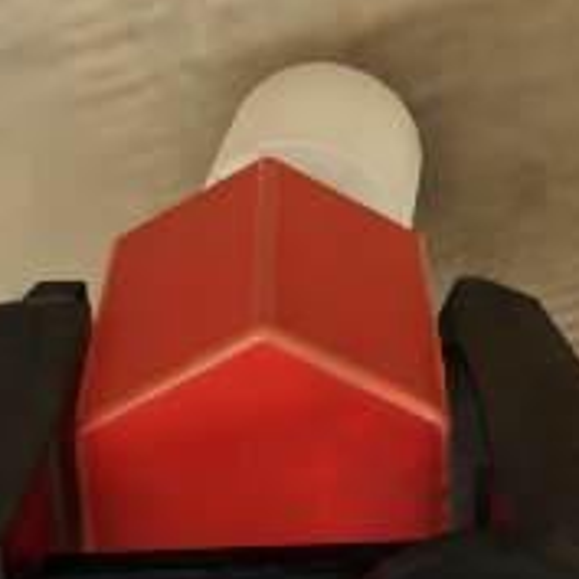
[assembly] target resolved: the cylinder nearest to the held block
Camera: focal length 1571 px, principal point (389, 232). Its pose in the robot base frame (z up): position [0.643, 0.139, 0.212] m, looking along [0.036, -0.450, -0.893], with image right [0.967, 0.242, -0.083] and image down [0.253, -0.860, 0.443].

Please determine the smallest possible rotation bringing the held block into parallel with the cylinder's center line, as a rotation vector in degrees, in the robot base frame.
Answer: [0, -8, 0]

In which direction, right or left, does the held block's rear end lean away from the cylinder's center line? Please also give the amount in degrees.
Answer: right, 8.2°

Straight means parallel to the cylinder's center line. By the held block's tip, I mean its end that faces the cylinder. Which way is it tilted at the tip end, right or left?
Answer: left

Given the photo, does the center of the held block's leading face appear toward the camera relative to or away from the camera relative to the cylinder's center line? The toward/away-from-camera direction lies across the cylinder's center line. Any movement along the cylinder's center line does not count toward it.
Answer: away

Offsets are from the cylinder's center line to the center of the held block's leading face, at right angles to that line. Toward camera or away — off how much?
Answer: 4.2 mm away from the camera.

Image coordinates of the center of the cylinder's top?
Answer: (298, 242)

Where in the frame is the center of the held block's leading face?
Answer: (271, 312)

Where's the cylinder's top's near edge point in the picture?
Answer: (327, 146)

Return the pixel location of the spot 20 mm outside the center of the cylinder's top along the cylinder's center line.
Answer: (275, 317)

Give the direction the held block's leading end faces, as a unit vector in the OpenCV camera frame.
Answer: [-0.06, -0.47, 0.88]

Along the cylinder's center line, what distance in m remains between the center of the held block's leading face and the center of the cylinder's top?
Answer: 0.0121 m

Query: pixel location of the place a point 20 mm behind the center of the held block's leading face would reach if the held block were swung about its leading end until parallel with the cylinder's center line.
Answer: (244, 398)
